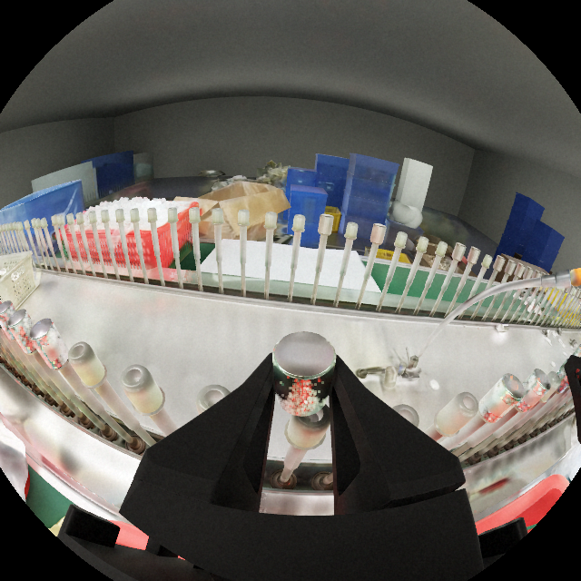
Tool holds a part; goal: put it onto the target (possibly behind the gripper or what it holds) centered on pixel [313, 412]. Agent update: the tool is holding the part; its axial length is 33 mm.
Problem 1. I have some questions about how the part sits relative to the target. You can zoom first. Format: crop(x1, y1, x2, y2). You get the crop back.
crop(240, 310, 360, 430)
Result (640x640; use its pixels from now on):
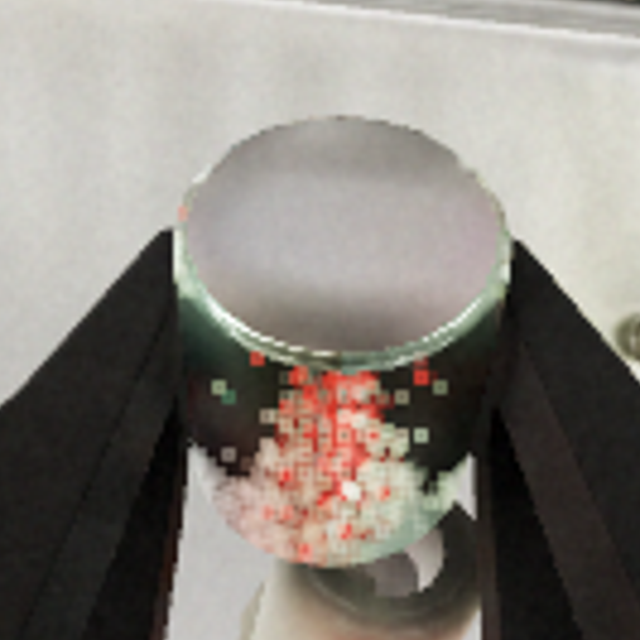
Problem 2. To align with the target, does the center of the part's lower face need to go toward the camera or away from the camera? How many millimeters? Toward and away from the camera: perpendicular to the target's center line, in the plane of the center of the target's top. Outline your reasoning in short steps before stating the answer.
Bottom at (331, 445), target at (390, 545)
Gap along the axis ≈ 4.0 mm
Pushed straight on, it lands at (325, 465)
Its miss has a component of 57.1 px away from the camera
Scale that way ≈ 9.06 px/mm
Offset = 57.1 / 9.06 = 6.3 mm
So: Toward, 6.3 mm
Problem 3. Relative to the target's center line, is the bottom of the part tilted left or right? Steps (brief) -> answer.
Bottom at (331, 445)
30 mm back along its center line: (342, 245)
If it were straight, that would be at (384, 249)
The difference has a component of 41.6 px left
At about 13.19 px/mm, that's 41.6 / 13.19 = 3.2 mm
Its rear end leans asin(3.2 / 30) = 6° that way, so its bottom points right
So: Right
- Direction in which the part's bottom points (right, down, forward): [0.01, 0.83, 0.56]
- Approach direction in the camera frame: [-0.10, 0.82, 0.57]
